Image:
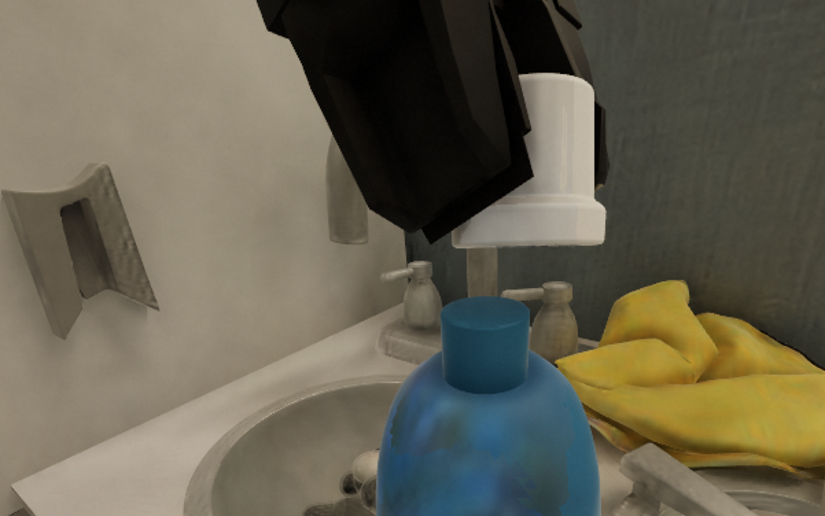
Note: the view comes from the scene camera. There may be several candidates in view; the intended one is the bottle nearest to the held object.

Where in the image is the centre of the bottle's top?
(484, 309)
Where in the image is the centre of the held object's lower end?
(526, 246)
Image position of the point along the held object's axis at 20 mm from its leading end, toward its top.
(528, 118)
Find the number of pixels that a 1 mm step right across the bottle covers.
5.8
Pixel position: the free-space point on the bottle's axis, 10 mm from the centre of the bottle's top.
(484, 251)
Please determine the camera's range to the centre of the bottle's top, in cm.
8.2 cm
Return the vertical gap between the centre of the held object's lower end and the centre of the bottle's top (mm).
9.2 mm
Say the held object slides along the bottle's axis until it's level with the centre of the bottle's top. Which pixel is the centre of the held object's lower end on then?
(524, 297)
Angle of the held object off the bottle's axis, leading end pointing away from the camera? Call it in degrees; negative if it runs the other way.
-14
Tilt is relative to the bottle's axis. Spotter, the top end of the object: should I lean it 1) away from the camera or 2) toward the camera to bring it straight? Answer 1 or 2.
2
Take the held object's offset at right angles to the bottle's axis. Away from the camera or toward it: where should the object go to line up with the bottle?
Toward it
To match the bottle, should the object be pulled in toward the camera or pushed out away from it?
Pulled in
